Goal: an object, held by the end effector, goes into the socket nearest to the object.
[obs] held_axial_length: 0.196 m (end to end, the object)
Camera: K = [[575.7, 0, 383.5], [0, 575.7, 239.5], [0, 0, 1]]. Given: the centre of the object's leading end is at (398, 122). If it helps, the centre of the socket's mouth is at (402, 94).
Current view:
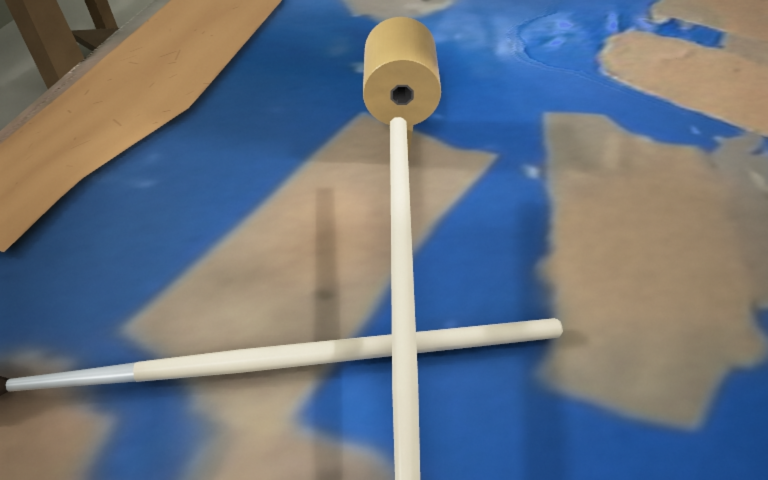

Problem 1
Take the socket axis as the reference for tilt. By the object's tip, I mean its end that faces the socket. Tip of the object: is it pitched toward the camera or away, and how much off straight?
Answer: Toward, 5.6°
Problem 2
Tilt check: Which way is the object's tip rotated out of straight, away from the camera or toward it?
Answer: The tip is rotated 5.6° toward the camera.
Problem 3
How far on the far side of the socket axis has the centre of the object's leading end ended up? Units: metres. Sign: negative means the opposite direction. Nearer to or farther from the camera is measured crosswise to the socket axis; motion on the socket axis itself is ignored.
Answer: -0.0004
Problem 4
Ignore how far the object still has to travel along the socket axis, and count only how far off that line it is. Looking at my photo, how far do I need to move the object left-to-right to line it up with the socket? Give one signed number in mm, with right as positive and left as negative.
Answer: +1.9 mm
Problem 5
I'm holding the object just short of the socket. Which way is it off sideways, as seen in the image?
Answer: Left.
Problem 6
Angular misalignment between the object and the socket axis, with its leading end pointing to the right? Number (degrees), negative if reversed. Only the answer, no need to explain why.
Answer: 0.3
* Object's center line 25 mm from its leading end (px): (399, 169)
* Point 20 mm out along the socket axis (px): (403, 124)
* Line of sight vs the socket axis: 32.6°
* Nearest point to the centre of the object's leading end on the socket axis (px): (403, 122)
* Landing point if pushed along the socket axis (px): (397, 94)
